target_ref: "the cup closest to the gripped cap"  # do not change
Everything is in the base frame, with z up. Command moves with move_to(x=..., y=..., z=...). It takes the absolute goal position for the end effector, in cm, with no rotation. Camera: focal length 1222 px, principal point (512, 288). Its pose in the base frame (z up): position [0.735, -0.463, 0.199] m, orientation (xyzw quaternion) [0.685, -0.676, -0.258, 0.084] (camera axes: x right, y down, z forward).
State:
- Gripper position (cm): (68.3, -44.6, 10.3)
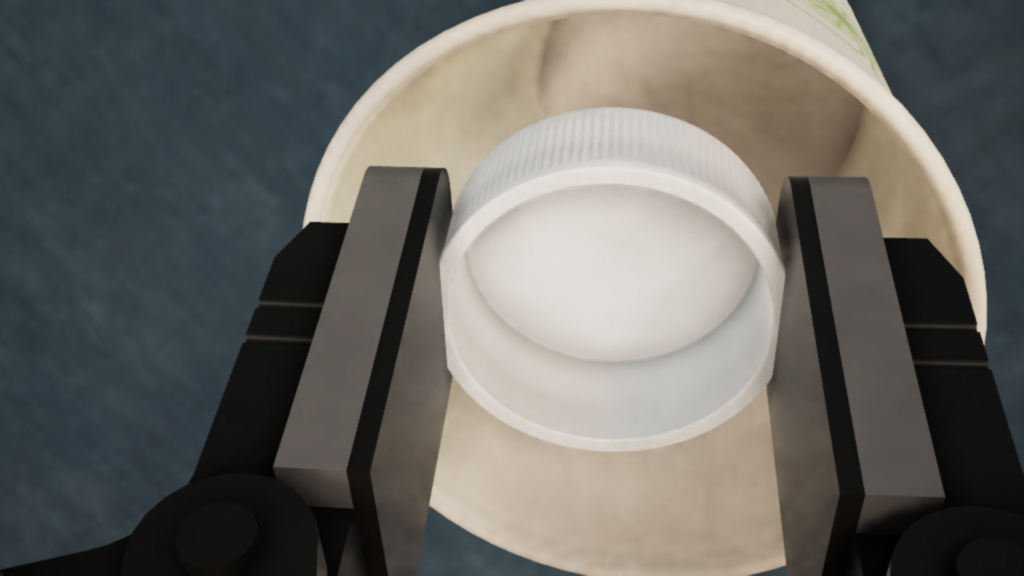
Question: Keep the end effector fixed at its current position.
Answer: move_to(x=68.3, y=-44.6, z=10.3)
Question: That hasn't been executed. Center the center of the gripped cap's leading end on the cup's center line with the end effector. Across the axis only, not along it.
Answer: move_to(x=66.9, y=-44.5, z=10.3)
